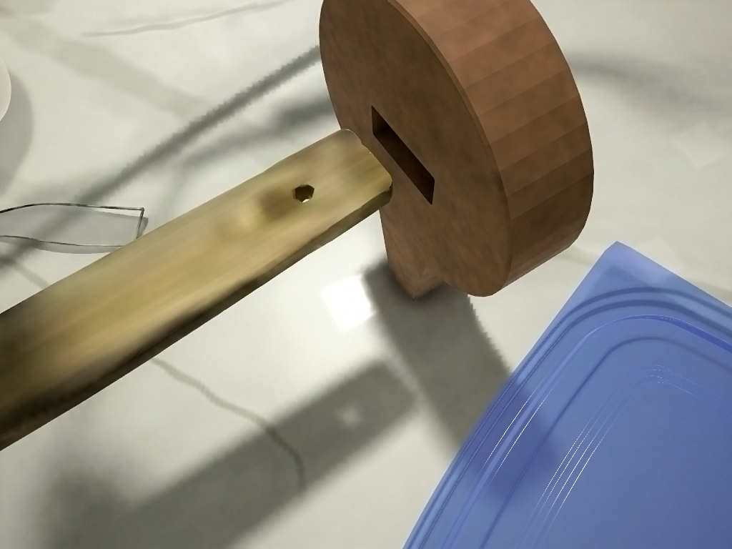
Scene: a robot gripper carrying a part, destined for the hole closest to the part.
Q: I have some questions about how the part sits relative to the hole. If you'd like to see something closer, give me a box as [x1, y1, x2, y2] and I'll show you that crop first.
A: [120, 0, 570, 450]
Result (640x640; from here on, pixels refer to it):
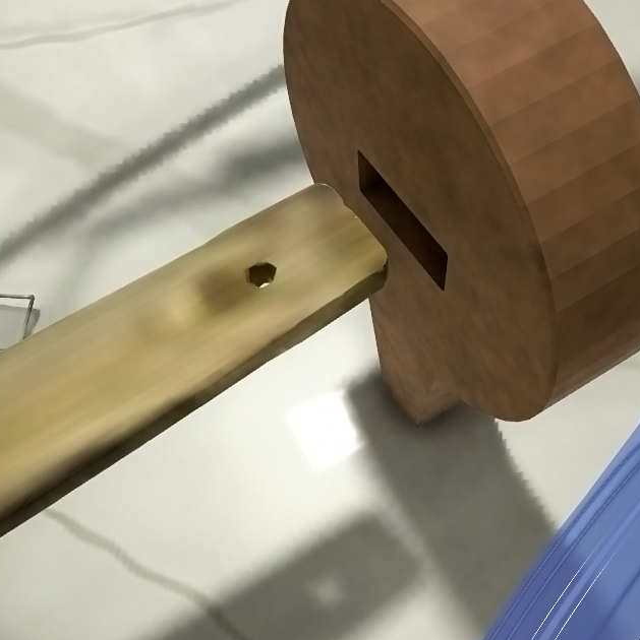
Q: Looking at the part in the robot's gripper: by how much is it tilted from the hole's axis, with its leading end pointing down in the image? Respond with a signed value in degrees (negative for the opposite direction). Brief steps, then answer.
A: Leading end at (361, 228)
50 mm back along its center line: (95, 374)
If it were straight, that would be at (92, 371)
The difference has a component of 3.6 px down in the image
At about 6.43 px/mm, that's 3.6 / 6.43 = 0.6 mm
Its rear end leans asin(0.6 / 50) = 1° that way, so its leading end points up in the image
=> -1
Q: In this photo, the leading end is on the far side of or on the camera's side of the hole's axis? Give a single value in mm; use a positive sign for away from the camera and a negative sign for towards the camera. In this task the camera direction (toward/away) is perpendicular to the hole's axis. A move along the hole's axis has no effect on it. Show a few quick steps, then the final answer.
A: Leading end at (361, 228), hole at (400, 220)
Gap along the axis ≈ 6.5 mm
Pushed straight in, it lands at (393, 211)
Its miss has a component of 1.7 px away from the camera
Scale that way ≈ 2.06 px/mm
Offset = 1.7 / 2.06 = 0.8 mm
=> 0.8
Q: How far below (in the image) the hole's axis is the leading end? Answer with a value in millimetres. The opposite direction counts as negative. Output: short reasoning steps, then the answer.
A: Leading end at (361, 228), hole at (400, 220)
Gap along the axis ≈ 6.5 mm
Pushed straight in, it lands at (393, 211)
Its miss has a component of 11.1 px up in the image
Scale that way ≈ 5.93 px/mm
Offset = 11.1 / 5.93 = 1.9 mm
=> -1.9
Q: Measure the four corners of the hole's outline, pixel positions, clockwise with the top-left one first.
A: (357, 147), (448, 254), (444, 292), (359, 190)
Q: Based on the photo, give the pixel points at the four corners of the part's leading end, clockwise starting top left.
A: (329, 177), (393, 257), (394, 279), (333, 201)
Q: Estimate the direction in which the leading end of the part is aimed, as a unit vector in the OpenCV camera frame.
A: [0.85, -0.50, 0.17]
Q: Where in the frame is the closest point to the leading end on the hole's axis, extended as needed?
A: (368, 237)
